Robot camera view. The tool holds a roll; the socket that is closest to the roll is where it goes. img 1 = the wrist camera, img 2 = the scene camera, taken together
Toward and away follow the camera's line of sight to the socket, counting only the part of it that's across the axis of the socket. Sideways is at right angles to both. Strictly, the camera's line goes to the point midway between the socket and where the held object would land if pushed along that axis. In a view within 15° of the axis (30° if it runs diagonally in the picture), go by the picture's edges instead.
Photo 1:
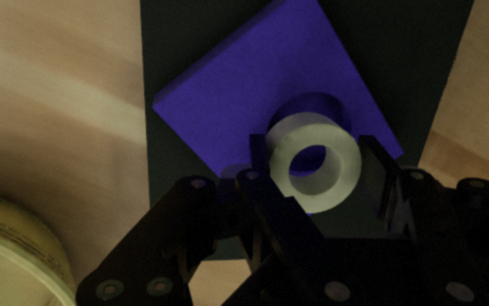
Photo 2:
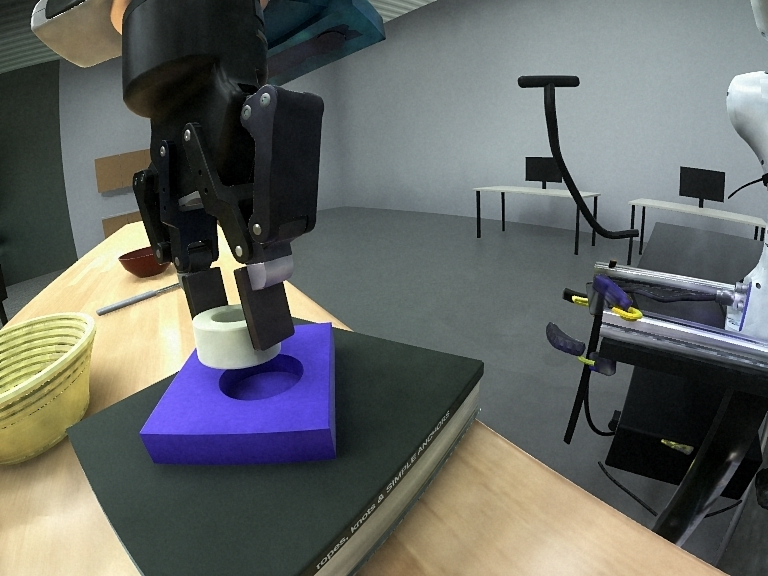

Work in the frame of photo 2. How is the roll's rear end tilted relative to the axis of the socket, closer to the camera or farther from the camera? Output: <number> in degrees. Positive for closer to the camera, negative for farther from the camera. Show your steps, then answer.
If it were straight, the roll would be seen about 65° from end-on
It's seen about 69° from end-on
Its rear end leans 69 - 65 = 4° farther from the camera, so its leading end points closer to the camera
Answer: -4
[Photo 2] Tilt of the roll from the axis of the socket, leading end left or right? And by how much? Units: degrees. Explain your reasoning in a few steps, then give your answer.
Leading end at (239, 352)
20 mm back along its center line: (234, 314)
If it were straight, that would be at (231, 316)
The difference has a component of 3.5 px right
At about 1.98 px/mm, that's 3.5 / 1.98 = 1.8 mm
Its rear end leans asin(1.8 / 20) = 5° that way, so its leading end points left
Answer: 5° left
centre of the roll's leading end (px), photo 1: (302, 154)
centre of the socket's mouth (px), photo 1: (309, 134)
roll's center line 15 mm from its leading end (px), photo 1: (312, 166)
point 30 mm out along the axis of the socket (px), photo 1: (329, 161)
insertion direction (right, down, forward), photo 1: [-0.15, -0.46, 0.87]
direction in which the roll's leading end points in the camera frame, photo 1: [-0.13, -0.36, 0.92]
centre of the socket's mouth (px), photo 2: (260, 374)
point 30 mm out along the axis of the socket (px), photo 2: (248, 322)
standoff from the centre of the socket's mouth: 13.8 mm
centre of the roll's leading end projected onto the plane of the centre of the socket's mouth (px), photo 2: (245, 375)
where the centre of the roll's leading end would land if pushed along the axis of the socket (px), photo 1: (295, 142)
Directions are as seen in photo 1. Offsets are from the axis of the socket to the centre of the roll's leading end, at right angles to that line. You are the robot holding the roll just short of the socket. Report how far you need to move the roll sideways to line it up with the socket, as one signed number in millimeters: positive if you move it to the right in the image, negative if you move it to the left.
+8.5 mm
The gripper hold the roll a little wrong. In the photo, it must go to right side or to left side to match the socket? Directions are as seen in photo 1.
Right side
